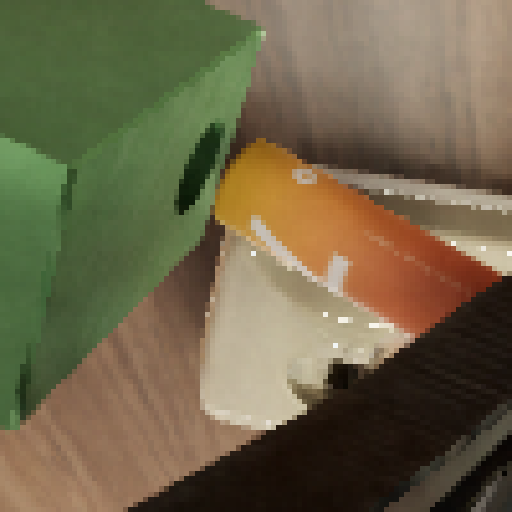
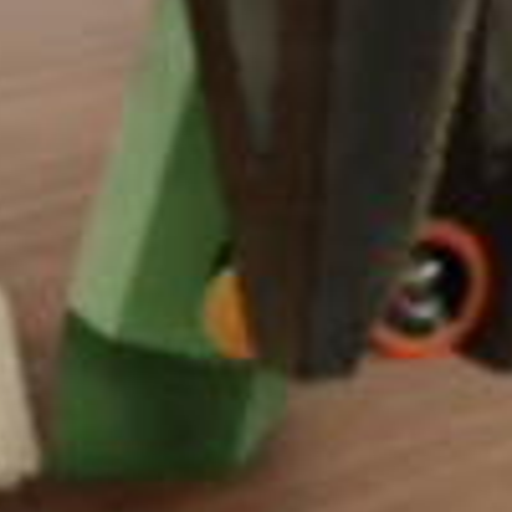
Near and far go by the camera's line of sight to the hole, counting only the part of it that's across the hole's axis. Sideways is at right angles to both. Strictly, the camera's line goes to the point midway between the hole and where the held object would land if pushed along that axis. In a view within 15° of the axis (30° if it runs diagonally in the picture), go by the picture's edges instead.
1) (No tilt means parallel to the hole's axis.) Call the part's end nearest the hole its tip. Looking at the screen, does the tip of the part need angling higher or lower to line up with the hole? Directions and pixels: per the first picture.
Lower

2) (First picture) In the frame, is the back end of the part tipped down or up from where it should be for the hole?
down

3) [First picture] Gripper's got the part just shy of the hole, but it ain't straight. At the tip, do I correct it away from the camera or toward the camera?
Toward

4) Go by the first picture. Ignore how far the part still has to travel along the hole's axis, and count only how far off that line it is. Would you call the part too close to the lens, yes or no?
No
